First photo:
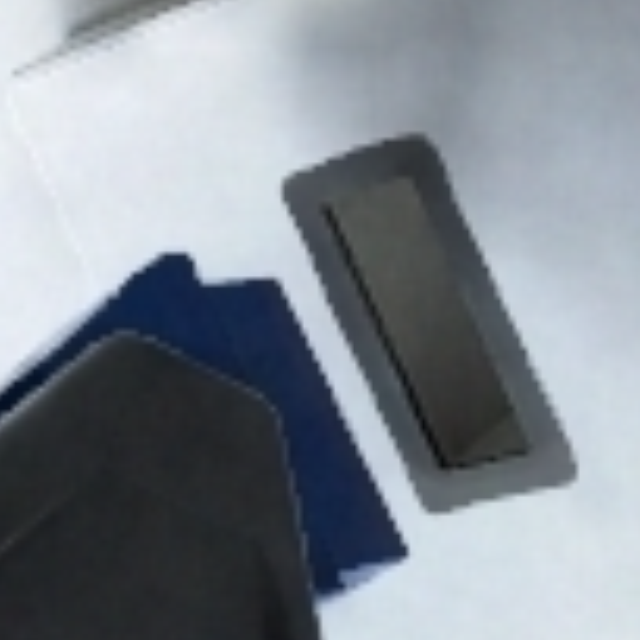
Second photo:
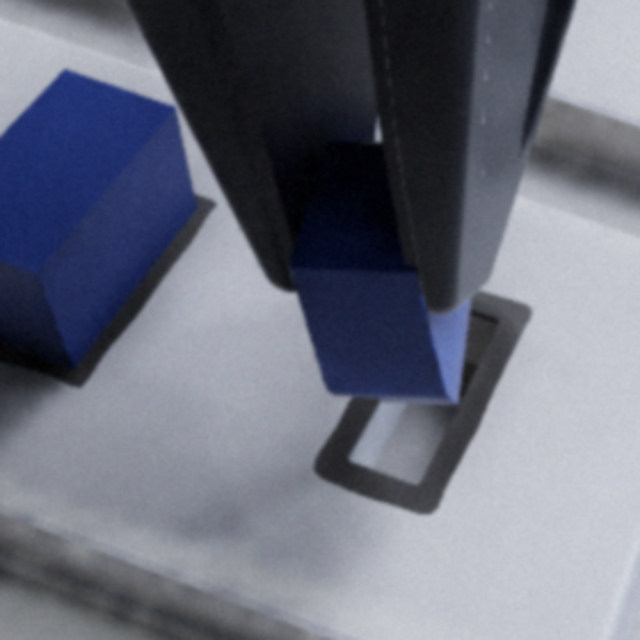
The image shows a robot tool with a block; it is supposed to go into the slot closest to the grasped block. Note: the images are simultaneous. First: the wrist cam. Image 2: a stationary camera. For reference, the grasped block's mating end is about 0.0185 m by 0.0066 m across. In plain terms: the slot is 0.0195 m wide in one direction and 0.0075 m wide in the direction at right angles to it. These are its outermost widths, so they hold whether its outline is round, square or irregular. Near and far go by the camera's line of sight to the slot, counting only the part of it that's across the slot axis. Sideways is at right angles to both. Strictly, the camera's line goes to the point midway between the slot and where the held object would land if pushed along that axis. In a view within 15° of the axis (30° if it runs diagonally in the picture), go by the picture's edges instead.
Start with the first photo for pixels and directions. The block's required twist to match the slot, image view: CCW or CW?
CW
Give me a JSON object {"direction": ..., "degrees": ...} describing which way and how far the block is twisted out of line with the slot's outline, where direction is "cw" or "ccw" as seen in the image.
{"direction": "ccw", "degrees": 16}
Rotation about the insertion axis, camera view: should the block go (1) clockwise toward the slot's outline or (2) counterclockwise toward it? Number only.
1
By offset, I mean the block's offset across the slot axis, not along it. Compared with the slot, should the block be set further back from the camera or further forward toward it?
Further forward
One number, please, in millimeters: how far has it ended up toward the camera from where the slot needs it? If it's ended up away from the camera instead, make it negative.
-0.6 mm
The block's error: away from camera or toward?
Away from the camera.
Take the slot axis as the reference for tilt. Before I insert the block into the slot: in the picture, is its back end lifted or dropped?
Lifted
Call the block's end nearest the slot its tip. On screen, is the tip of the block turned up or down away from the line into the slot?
down
